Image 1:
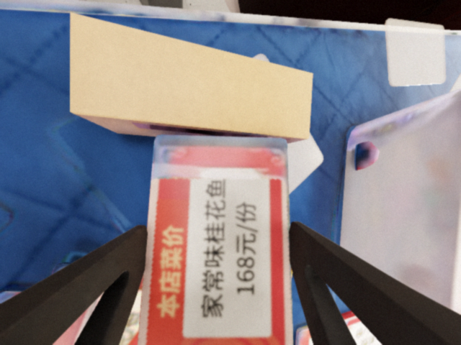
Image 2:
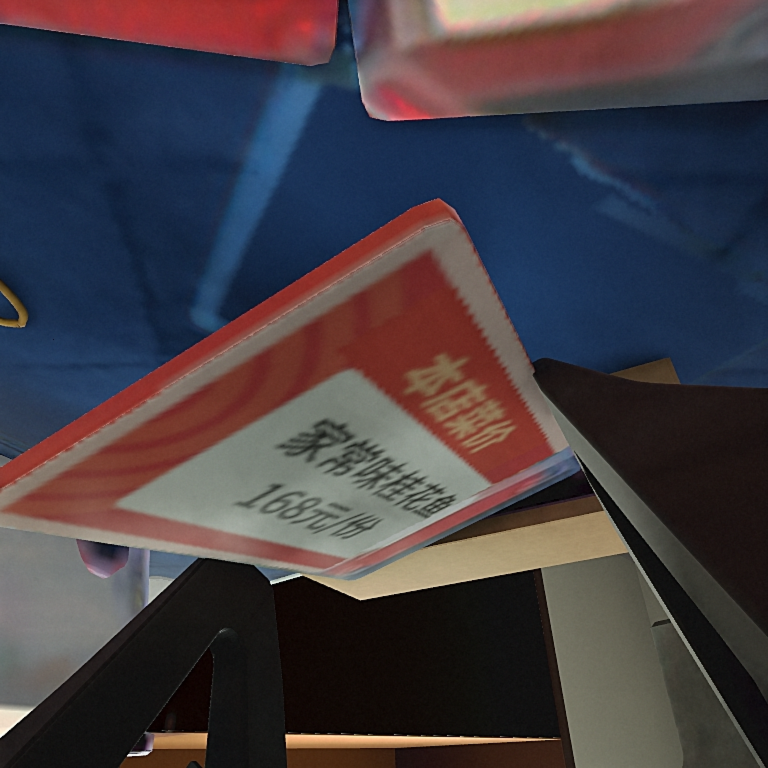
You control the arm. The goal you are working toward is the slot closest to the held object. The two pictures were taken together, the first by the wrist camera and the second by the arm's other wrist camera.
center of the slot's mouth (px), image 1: (221, 134)
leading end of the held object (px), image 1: (221, 137)
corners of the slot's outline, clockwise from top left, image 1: (145, 124), (283, 138), (274, 141), (150, 128)
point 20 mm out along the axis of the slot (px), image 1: (219, 174)
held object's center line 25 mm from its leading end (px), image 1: (220, 191)
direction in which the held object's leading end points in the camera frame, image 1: [0.02, -0.99, 0.12]
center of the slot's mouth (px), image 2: (459, 505)
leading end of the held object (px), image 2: (460, 522)
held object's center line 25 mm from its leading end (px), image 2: (423, 502)
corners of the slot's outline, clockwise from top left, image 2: (340, 517), (594, 457), (604, 491), (340, 548)
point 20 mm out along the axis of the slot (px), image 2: (427, 474)
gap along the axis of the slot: 2.5 mm
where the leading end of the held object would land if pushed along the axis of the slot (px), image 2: (464, 525)
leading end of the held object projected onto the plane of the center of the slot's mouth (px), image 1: (222, 131)
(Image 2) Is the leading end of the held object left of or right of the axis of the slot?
right
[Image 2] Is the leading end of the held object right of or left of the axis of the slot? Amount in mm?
right, 0.8 mm
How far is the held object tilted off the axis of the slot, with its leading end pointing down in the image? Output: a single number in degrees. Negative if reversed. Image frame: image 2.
-8.8
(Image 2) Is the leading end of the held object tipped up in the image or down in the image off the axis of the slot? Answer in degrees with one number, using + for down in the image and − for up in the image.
-8.8
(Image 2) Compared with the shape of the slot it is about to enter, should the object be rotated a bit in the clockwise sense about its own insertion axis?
Yes
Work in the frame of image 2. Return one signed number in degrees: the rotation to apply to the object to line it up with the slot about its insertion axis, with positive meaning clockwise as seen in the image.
13.8
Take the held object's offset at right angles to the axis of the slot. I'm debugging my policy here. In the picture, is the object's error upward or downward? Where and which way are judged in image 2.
Downward
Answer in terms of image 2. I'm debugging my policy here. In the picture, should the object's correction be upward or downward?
Upward
